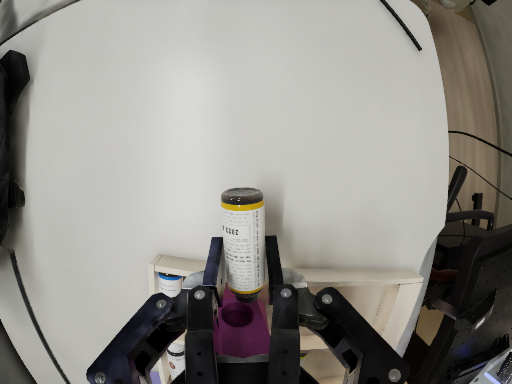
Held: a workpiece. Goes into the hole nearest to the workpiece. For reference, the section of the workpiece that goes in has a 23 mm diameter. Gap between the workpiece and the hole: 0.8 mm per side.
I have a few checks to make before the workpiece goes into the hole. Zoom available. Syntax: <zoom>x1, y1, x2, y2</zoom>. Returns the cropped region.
<zoom>140, 154, 370, 384</zoom>
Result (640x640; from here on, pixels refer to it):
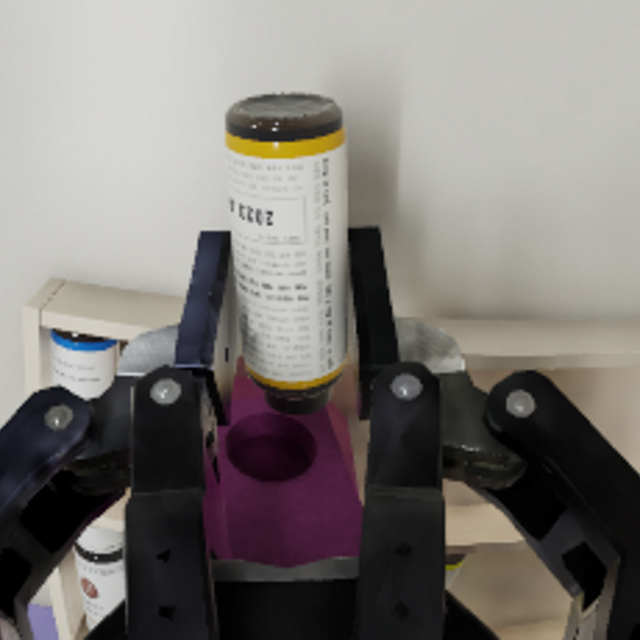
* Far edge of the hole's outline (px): [275, 413]
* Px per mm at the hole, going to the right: 3.7
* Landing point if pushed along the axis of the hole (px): [287, 463]
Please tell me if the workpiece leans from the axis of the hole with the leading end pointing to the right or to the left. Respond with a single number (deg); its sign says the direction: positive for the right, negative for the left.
8
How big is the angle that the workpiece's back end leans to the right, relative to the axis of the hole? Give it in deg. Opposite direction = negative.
-8
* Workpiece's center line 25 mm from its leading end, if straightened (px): [308, 314]
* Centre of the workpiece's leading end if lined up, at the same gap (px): [278, 375]
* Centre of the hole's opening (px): [270, 446]
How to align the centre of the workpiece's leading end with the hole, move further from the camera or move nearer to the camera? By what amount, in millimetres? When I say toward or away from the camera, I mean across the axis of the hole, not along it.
5.1 mm further
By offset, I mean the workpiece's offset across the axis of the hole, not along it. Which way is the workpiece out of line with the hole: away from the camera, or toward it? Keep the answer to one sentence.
It is out of line toward the camera.
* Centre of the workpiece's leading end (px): [297, 393]
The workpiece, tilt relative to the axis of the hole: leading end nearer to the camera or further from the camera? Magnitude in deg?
6 degrees nearer
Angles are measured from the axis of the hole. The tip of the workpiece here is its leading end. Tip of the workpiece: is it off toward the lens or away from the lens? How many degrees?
Toward the lens, 6°
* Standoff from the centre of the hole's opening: 28.3 mm
